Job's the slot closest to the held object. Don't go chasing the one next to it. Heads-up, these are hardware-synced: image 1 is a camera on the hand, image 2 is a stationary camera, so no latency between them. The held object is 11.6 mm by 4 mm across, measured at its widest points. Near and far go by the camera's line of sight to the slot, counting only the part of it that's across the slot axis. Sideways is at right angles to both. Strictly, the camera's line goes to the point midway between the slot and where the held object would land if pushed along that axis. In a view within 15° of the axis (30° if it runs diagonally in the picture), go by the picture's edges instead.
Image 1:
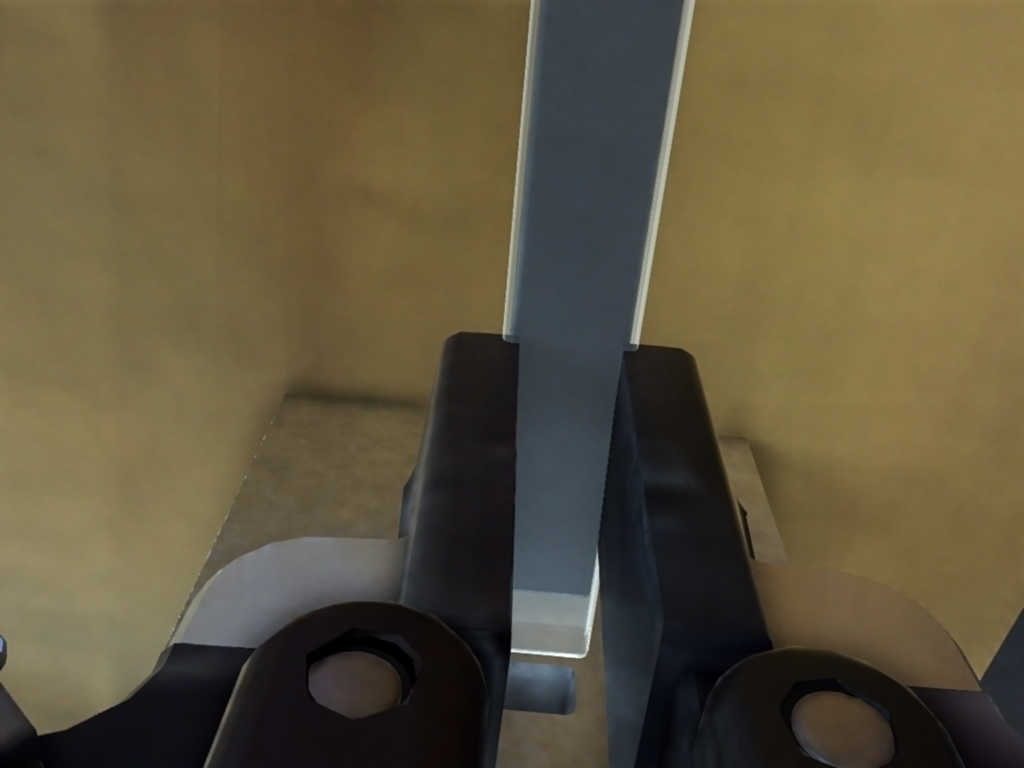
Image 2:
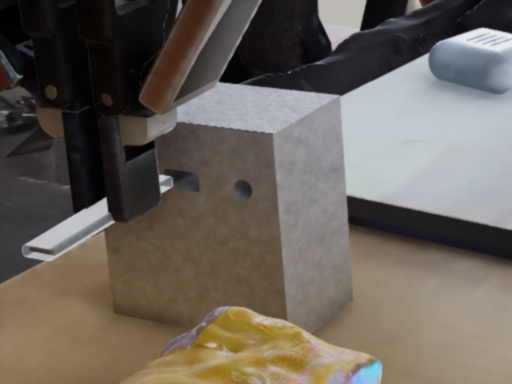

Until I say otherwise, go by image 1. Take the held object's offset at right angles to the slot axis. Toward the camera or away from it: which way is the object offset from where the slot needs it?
Toward
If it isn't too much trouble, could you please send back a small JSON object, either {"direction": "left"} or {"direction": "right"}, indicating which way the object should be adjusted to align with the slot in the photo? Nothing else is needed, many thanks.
{"direction": "left"}
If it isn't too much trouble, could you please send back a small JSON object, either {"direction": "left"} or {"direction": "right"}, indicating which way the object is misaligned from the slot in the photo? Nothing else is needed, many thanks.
{"direction": "right"}
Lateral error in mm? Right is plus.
1.6 mm
